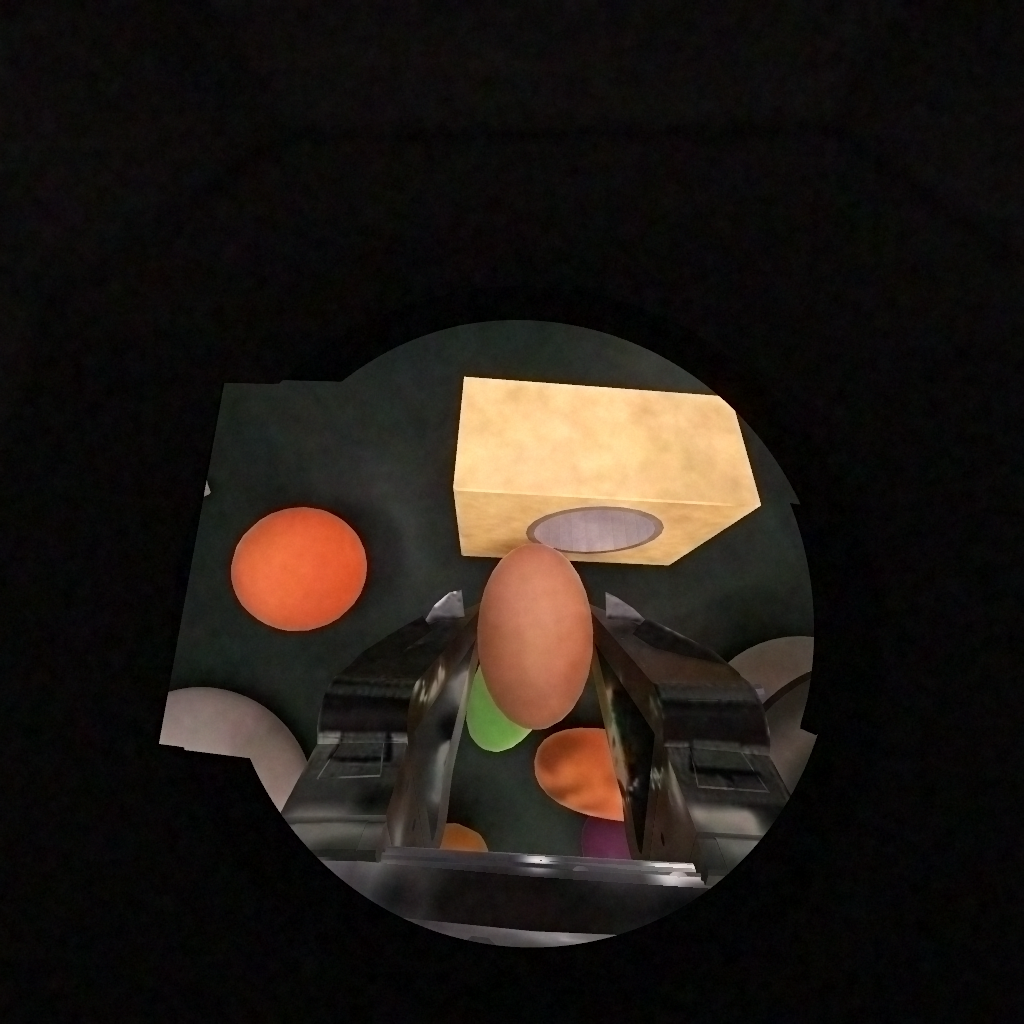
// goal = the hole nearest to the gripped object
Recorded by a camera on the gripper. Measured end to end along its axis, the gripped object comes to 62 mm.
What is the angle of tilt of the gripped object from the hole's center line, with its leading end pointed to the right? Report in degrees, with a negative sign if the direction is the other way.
0
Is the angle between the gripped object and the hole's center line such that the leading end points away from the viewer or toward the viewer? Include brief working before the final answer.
If it were straight, the gripped object would be seen about 70° from end-on
It's seen about 77° from end-on
Its tail end leans 77 - 70 = 7° away from the viewer, so its leading end points toward the viewer
Answer: toward
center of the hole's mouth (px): (592,533)
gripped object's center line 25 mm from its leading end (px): (535,612)
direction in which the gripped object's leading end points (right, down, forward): [0.01, -0.95, 0.30]
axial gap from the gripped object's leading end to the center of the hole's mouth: 3.8 mm
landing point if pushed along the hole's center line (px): (534,534)
